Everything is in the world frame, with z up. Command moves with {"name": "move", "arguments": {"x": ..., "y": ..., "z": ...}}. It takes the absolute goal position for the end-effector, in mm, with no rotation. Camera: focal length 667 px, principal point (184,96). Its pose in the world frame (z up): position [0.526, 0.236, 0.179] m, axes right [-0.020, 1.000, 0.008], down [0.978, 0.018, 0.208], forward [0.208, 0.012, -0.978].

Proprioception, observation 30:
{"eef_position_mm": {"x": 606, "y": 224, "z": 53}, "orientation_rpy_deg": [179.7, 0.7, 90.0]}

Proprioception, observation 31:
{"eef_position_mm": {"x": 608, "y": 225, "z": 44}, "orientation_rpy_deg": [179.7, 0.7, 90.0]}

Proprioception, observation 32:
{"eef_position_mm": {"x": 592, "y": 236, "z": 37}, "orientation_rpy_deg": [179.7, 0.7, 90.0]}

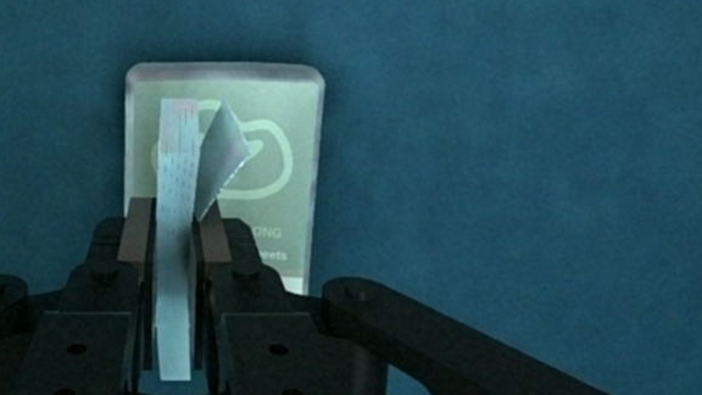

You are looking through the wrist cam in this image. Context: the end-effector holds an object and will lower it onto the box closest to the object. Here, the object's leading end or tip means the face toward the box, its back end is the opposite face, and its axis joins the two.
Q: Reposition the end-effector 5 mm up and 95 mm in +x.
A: {"name": "move", "arguments": {"x": 687, "y": 236, "z": 42}}
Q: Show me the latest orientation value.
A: [179.7, 0.7, 90.0]
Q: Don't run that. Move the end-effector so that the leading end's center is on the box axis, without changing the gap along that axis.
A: {"name": "move", "arguments": {"x": 597, "y": 247, "z": 37}}
